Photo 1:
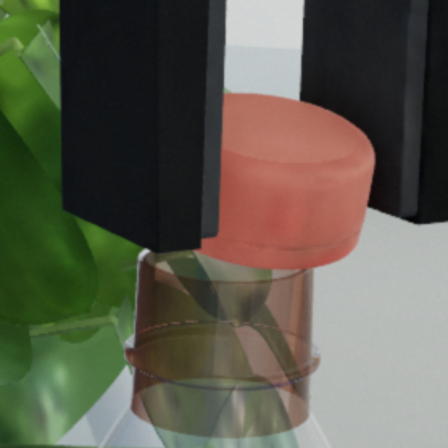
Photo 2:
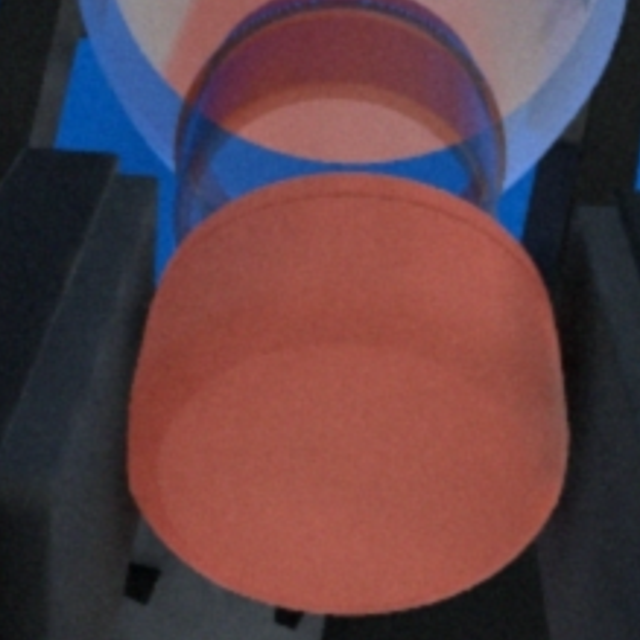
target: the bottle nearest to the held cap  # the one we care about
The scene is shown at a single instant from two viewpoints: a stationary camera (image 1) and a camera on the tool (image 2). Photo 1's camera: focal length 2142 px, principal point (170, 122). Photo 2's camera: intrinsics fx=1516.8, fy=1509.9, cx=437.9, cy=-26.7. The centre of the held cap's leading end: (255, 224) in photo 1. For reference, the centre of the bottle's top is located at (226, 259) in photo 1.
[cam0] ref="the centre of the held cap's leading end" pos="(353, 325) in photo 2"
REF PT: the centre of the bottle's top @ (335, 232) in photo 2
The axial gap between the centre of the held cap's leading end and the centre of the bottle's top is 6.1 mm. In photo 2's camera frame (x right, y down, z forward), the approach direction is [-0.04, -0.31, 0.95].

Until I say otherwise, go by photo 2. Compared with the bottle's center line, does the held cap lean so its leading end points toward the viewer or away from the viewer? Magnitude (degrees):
toward, 11.3°

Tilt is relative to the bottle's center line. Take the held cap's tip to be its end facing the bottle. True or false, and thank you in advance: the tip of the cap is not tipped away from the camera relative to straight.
True

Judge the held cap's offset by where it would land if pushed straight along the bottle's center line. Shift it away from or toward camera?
Toward
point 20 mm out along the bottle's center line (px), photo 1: (233, 123)
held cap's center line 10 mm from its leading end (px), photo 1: (266, 160)
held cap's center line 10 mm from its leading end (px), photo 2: (347, 426)
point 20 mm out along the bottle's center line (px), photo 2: (326, 378)
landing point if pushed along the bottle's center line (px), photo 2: (354, 284)
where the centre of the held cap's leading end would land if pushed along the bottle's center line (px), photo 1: (253, 266)
